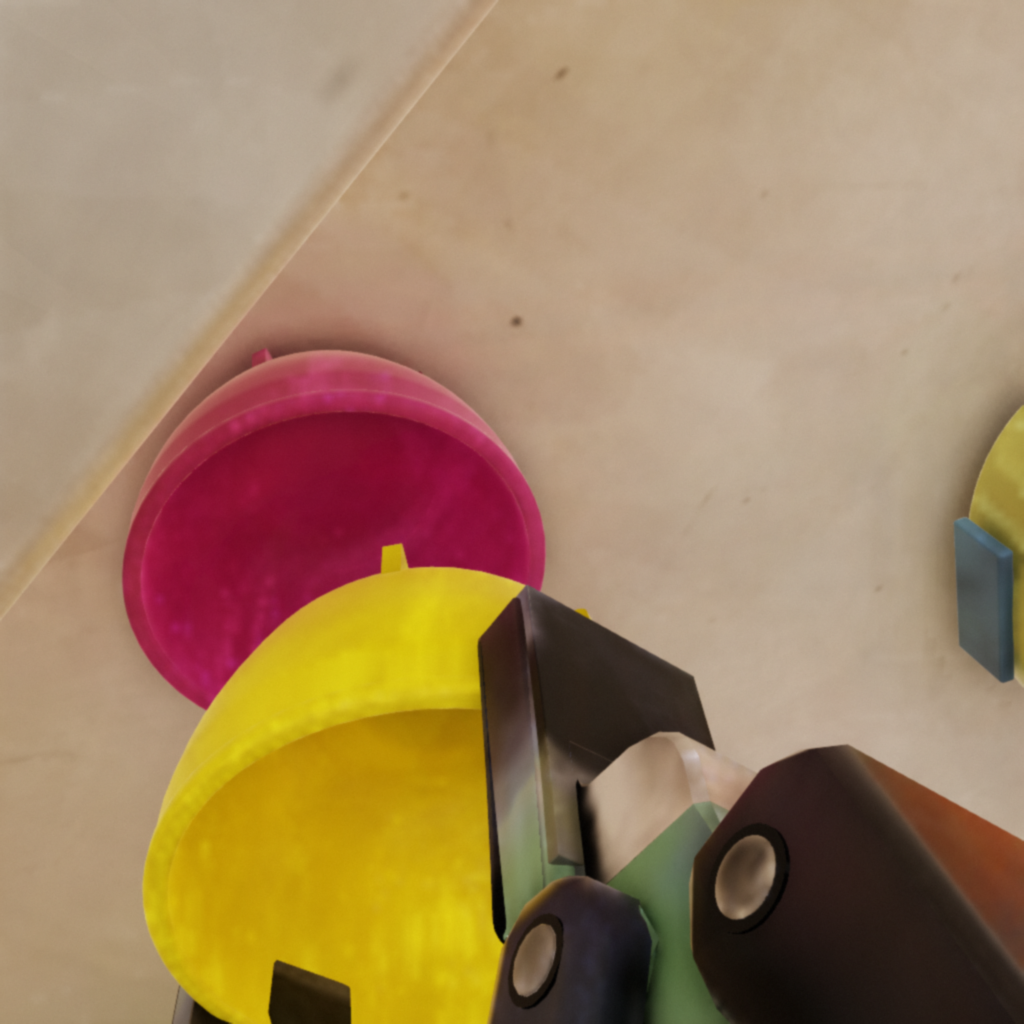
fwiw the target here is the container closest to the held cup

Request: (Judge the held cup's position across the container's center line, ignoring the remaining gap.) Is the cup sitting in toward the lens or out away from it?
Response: out
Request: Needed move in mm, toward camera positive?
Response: 0.9 mm
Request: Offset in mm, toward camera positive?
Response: -0.9 mm
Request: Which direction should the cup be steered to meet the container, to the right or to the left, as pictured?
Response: It should be steered to the left.
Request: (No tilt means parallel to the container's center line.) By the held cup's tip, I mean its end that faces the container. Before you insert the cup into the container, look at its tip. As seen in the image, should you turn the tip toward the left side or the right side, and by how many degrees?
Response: The left side, 7 degrees
